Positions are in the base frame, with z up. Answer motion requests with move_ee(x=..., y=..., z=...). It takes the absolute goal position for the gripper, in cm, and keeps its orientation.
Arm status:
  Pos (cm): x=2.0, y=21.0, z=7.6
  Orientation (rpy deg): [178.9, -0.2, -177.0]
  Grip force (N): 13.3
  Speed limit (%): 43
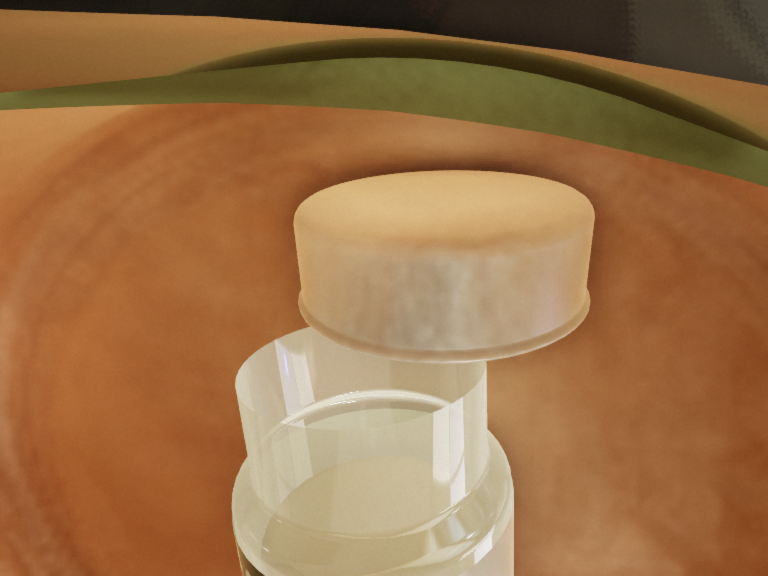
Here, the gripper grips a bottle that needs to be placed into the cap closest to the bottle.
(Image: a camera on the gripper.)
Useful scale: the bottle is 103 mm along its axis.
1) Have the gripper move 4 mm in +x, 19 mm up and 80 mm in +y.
move_ee(x=2.4, y=29.0, z=9.5)

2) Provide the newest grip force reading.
13.3 N
